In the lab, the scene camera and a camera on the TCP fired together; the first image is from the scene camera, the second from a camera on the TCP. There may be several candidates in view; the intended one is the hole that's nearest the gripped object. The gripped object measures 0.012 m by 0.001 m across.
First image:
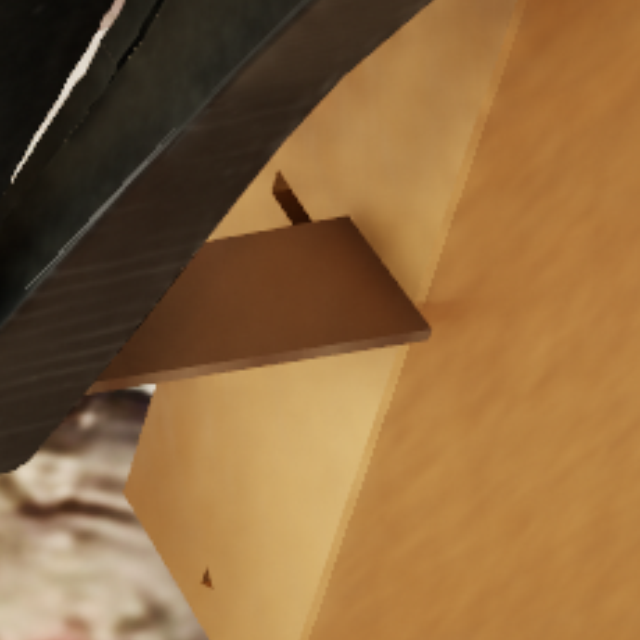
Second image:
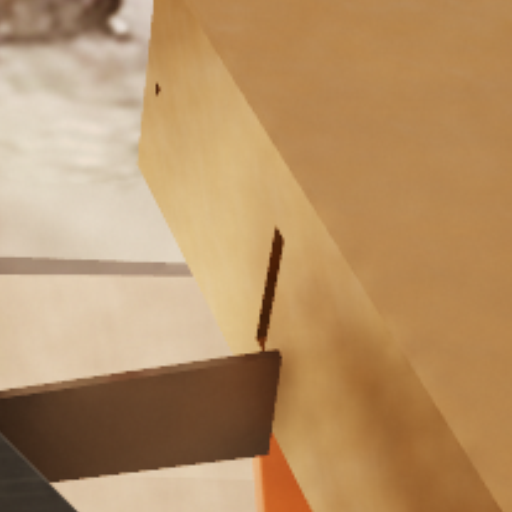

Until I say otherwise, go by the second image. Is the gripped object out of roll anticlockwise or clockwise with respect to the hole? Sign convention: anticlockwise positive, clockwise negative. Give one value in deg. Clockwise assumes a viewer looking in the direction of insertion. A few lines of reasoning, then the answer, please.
Across its leading end, its midline runs from (266, 451) to (281, 352)
Matched to the hole, that would run from (265, 450) to (281, 354)
So it's rolled about 2° anticlockwise
Answer: 2

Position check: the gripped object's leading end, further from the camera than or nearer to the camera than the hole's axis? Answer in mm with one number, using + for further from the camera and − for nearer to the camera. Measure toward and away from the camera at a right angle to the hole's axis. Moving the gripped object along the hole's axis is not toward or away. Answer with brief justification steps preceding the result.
The second image: leading end at (273, 403), hole at (269, 291)
The first image: leading end at (388, 277), hole at (315, 243)
Let g be the gap along the axis, d the offset away from the second image's camera, and s the offset downward in the second image
s ≈ 9.9 mm
In the second image it looks 1.0 mm out along the axis: 0.94 g + 0.35 d - 0.01 s = 1.0
In the first image it looks 3.0 mm across the axis (down is positive): 1.0 d + 0.02 s = 3.0
Solving: g = 0.1 mm, d = 2.8 mm
Answer: 2.8

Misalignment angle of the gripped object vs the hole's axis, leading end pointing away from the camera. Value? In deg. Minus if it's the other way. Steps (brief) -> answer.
Leading end at (273, 403)
20 mm back along its center line: (56, 435)
If it were straight, that would be at (58, 436)
The difference has a component of 1.5 px further from the camera
At about 2.49 px/mm, that's 1.5 / 2.49 = 0.6 mm
Its tail end leans asin(0.6 / 20) = 2° that way, so its leading end points nearer to the camera
Answer: -2

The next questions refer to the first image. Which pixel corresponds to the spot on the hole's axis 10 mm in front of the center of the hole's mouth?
(186, 261)

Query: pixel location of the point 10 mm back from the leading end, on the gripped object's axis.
(258, 301)

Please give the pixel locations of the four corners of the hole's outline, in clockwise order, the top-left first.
(278, 168), (360, 295), (353, 318), (271, 191)

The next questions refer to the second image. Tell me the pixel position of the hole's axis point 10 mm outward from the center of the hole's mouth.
(161, 305)

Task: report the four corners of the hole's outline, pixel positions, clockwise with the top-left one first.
(275, 224), (284, 240), (263, 354), (255, 338)

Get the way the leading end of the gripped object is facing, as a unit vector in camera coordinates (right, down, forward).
[0.97, -0.13, 0.19]

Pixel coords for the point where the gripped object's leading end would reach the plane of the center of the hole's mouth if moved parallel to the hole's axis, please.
(275, 403)

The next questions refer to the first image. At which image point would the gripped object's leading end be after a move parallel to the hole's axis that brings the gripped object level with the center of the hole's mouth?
(390, 276)

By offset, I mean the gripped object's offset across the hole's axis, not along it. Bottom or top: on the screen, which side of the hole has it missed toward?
bottom

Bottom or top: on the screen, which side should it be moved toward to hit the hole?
top
